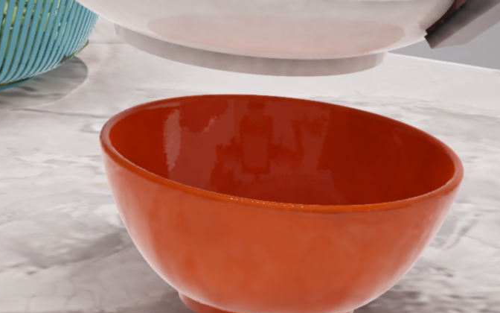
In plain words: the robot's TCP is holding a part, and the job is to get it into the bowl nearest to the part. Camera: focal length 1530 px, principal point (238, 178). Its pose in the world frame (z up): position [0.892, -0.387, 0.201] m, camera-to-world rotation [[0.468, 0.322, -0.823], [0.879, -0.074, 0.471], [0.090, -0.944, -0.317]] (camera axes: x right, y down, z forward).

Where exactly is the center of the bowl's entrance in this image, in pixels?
(282, 144)
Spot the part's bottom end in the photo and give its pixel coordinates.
(250, 39)
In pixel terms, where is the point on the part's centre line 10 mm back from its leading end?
(253, 9)
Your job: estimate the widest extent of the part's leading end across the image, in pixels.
273 px
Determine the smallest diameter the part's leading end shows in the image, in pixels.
64 px
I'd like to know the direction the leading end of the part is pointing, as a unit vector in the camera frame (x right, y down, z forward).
[-0.10, 0.94, 0.32]
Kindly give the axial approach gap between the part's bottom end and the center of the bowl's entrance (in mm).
29 mm
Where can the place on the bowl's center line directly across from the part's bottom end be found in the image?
(291, 56)
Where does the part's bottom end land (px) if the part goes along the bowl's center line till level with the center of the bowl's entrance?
(242, 125)
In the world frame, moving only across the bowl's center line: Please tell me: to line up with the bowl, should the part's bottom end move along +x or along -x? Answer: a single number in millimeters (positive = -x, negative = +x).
-21
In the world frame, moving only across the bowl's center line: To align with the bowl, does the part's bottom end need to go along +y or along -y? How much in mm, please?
+y, 3 mm
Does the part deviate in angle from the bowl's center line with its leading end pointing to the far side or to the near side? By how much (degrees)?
0°
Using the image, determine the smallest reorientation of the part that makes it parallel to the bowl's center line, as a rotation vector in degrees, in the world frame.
[0, 0, 0]
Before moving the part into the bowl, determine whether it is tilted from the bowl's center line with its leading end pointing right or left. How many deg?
0°
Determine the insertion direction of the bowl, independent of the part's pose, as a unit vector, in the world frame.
[0.00, 0.00, -1.00]
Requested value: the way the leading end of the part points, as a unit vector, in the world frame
[0.00, -0.01, -1.00]
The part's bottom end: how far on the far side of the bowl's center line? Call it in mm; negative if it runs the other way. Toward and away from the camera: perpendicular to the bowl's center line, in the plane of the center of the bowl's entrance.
+17
